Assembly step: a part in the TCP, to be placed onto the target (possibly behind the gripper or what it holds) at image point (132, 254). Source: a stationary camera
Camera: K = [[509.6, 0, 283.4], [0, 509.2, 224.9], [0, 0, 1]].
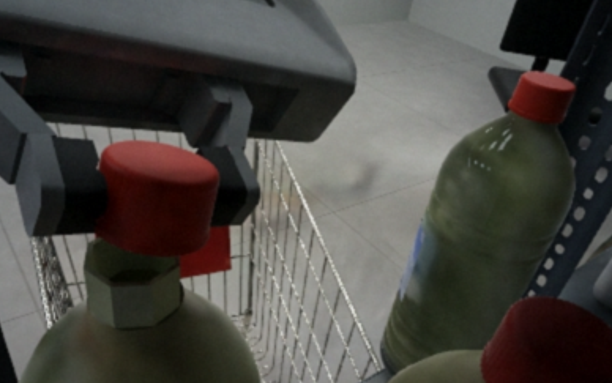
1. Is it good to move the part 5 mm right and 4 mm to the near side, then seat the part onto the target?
No. That move goes the wrong way. Tilt the part's rear end 12° left and 10° to the near side, pivoting on its leading end. Shift the part 5 mm left and 4 mm to the near side. Then push it straight on.
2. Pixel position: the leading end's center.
(150, 226)
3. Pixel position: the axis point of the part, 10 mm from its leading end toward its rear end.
(157, 192)
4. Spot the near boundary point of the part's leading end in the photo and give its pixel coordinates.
(155, 257)
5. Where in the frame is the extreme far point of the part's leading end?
(146, 201)
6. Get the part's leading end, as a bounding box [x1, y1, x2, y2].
[88, 200, 208, 257]
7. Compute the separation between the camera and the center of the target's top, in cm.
13.9 cm
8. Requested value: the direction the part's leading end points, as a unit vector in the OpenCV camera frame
[-0.28, 0.88, 0.39]
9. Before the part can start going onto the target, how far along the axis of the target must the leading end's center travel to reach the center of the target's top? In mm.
6 mm
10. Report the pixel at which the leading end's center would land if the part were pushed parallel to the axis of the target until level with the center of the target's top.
(151, 243)
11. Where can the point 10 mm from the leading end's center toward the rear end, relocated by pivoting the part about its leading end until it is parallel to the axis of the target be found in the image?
(148, 195)
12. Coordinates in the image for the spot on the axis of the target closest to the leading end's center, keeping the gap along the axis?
(131, 237)
